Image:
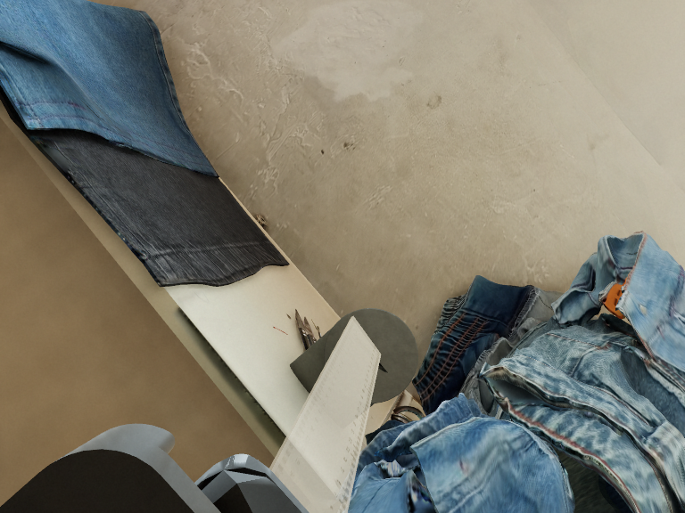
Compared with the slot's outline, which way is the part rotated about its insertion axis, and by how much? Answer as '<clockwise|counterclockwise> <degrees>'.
clockwise 5
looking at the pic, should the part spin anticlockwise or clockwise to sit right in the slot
anticlockwise
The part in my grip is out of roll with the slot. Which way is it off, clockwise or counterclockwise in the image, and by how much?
Clockwise, by 5°.
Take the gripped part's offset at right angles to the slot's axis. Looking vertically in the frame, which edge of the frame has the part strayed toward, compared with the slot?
The top edge
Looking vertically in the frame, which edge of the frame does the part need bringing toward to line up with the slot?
The bottom edge
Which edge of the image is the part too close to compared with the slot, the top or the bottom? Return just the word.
top
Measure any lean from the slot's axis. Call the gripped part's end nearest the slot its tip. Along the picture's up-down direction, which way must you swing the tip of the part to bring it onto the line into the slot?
Downward
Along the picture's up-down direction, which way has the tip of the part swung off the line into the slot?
Upward
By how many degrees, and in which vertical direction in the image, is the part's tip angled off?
10° up
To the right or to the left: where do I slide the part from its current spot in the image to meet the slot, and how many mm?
To the right, 3 mm
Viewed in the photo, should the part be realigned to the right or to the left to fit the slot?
Right
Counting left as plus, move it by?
-3 mm
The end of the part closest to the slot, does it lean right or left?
It leans right.
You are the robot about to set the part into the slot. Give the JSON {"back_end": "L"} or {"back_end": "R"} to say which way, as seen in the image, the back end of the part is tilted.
{"back_end": "L"}
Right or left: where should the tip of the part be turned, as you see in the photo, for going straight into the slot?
left
